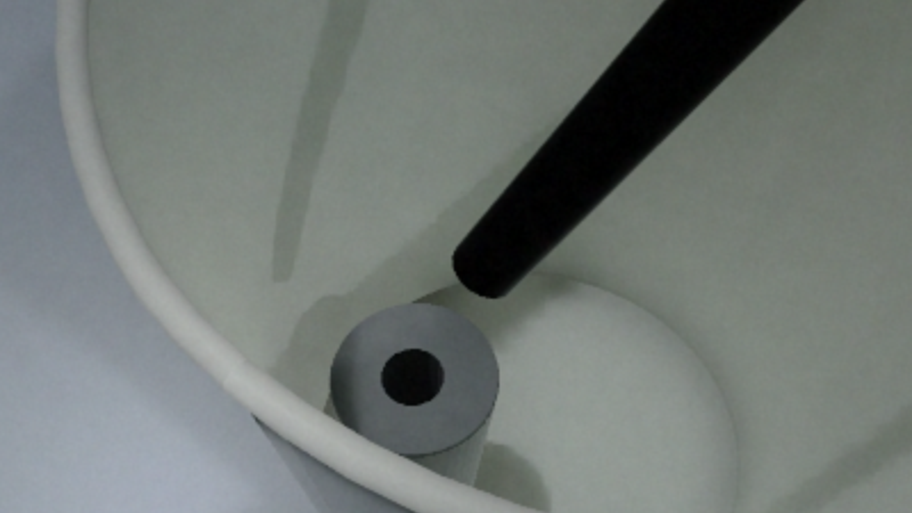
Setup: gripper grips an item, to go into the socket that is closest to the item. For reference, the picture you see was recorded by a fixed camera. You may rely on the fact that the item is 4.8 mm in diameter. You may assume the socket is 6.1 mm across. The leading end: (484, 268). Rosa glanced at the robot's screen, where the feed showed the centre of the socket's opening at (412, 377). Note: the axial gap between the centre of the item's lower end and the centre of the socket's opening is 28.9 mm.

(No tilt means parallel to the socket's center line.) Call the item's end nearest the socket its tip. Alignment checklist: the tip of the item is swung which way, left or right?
left
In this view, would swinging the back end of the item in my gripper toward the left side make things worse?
No
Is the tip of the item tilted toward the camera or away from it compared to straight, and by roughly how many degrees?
Toward the camera, 11°
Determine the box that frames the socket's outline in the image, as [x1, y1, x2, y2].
[381, 348, 444, 405]
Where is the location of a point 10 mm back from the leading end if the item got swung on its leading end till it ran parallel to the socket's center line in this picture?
(498, 185)
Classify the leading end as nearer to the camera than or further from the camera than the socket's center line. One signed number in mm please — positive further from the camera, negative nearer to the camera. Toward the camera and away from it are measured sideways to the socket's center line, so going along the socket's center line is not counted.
-3.3
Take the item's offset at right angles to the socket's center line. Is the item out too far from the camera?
No
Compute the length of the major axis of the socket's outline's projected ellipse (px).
64
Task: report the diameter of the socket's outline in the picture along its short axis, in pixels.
57
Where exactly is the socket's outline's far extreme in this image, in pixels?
(415, 348)
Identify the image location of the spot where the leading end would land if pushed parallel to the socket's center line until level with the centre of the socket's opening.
(460, 411)
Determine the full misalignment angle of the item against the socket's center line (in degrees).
28
